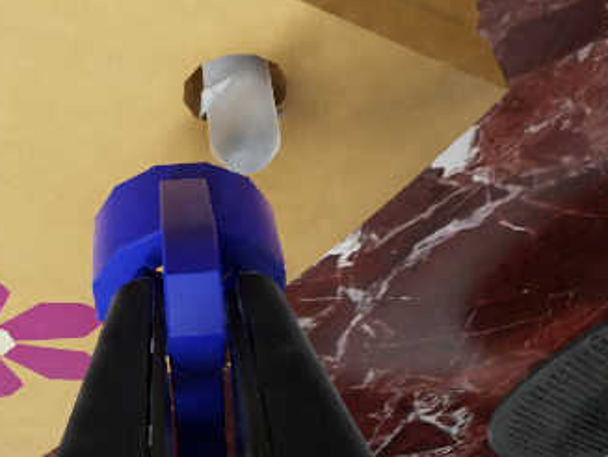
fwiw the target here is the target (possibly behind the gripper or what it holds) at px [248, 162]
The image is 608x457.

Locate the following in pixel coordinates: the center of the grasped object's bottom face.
(184, 227)
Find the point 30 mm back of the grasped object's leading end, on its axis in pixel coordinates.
(200, 418)
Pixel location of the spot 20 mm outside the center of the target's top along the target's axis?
(265, 290)
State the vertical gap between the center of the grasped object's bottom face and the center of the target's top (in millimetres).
10.1 mm
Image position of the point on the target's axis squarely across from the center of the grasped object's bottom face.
(256, 223)
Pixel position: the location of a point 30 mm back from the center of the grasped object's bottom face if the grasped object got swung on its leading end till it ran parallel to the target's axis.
(199, 450)
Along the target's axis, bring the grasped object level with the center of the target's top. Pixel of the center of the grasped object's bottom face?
(180, 165)
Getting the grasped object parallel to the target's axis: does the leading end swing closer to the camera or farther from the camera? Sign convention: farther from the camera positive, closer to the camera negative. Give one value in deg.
-13
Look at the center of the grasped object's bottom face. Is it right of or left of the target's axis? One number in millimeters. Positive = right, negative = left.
-8.6
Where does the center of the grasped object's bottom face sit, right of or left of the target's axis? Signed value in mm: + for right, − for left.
-8.6
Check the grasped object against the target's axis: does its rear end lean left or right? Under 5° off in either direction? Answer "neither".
neither
